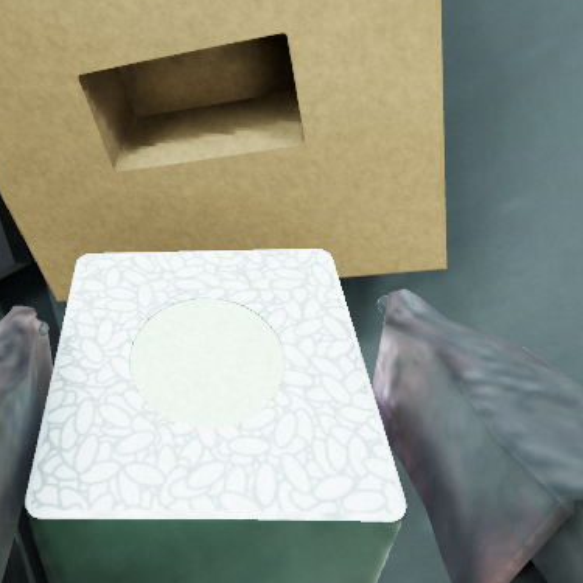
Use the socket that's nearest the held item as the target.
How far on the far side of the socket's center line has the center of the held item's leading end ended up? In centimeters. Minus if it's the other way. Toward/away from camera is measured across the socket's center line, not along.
1.49
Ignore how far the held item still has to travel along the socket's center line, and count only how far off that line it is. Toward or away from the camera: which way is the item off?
Away from the camera
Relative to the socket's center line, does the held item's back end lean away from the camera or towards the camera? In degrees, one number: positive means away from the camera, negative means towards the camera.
0
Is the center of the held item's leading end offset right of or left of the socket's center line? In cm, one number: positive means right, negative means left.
0.76
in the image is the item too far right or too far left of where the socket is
too far right
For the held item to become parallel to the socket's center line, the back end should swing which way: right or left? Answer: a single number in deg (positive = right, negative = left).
-7
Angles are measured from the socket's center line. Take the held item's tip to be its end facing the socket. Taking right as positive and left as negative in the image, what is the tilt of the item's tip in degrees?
-7°
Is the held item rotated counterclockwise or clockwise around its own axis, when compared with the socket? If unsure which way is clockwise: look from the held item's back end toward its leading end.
clockwise
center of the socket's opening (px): (191, 109)
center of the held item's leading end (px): (203, 298)
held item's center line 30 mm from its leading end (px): (209, 495)
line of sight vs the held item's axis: 48°
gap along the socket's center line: 3.10 cm
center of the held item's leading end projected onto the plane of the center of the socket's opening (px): (219, 181)
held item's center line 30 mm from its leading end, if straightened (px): (176, 490)
